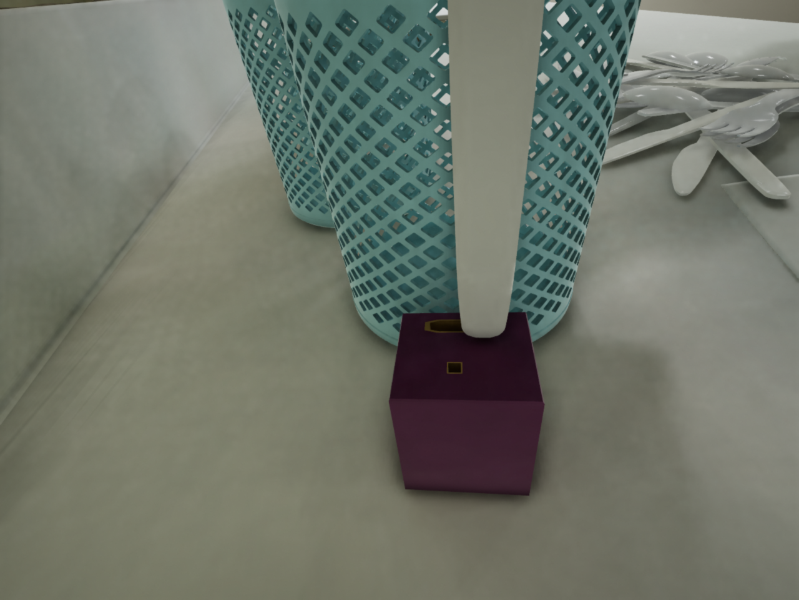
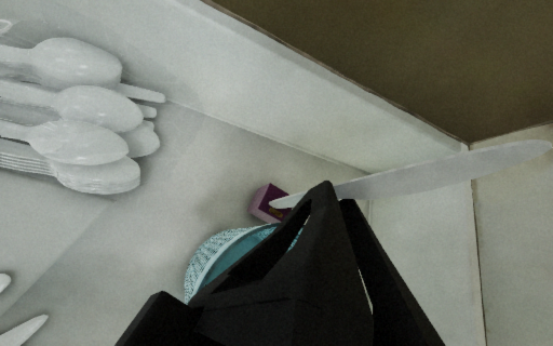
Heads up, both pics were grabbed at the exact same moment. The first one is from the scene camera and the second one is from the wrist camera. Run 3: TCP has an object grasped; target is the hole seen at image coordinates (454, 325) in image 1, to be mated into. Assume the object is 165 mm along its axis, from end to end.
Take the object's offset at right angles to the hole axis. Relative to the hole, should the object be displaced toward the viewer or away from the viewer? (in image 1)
Away from the viewer
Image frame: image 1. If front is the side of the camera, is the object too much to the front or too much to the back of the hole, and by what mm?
Too much to the front, 3.7 mm.
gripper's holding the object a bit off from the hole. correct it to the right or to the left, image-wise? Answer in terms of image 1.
to the left
